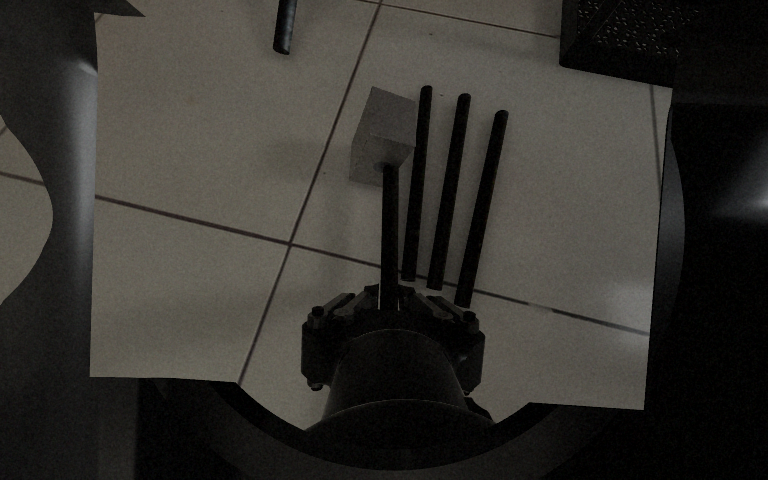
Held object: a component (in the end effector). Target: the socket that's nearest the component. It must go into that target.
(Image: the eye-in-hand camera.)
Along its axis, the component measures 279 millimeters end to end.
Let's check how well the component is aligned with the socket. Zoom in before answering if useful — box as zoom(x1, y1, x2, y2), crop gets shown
zoom(330, 130, 430, 230)
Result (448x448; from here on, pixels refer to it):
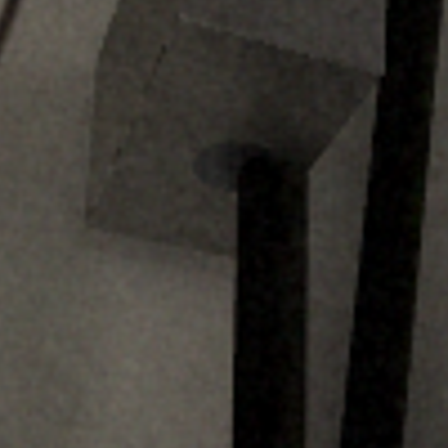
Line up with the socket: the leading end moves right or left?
left
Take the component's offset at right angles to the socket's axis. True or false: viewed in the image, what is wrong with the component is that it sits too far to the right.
True
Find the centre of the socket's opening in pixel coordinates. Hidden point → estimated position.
(237, 166)
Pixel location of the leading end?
(273, 174)
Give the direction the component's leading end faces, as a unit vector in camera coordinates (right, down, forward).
[0.02, -0.96, 0.27]
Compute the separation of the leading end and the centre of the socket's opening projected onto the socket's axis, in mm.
2.1 mm
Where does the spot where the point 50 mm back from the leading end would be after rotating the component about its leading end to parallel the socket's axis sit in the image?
(269, 356)
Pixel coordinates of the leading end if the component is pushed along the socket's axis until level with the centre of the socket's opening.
(274, 167)
